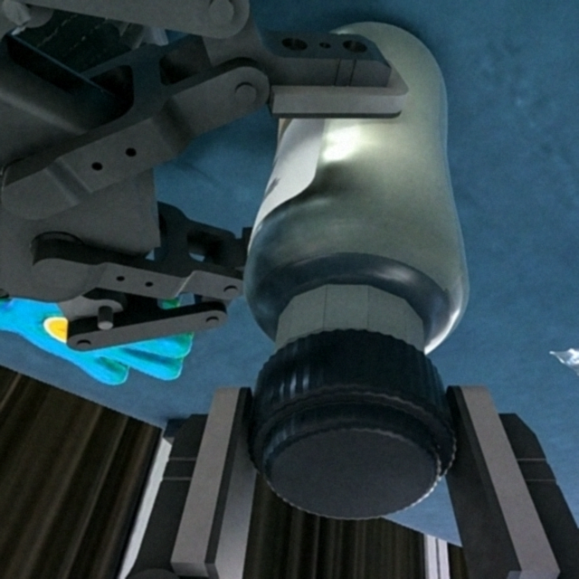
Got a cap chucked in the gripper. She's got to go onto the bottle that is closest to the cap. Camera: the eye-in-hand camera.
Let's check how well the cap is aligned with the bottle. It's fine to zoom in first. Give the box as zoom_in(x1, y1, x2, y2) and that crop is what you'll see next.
zoom_in(200, 230, 520, 550)
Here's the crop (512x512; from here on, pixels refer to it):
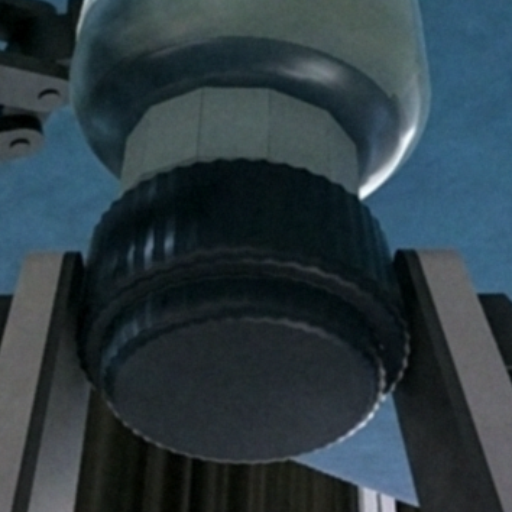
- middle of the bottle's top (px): x=237, y=226
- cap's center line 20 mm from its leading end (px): x=243, y=396
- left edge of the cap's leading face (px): x=87, y=263
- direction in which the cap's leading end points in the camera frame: [0.05, -0.61, 0.79]
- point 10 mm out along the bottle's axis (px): x=234, y=288
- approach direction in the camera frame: [0.12, -0.76, 0.64]
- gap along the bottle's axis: 7.2 mm
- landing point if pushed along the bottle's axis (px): x=237, y=220
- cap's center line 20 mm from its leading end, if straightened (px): x=227, y=411
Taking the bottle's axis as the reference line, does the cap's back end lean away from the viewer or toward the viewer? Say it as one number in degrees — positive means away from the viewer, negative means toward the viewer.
-12
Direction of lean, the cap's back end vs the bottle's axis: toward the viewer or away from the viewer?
toward
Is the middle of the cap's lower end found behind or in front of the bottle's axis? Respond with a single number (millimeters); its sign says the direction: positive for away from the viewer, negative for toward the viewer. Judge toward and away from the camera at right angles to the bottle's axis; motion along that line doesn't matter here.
-1.6
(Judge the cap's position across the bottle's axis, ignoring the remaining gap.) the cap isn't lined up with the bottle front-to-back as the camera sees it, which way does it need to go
back, away from the camera
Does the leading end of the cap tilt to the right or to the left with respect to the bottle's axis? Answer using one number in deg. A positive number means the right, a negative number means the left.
-5
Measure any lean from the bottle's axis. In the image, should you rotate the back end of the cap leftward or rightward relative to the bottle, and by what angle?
Leftward, 5°
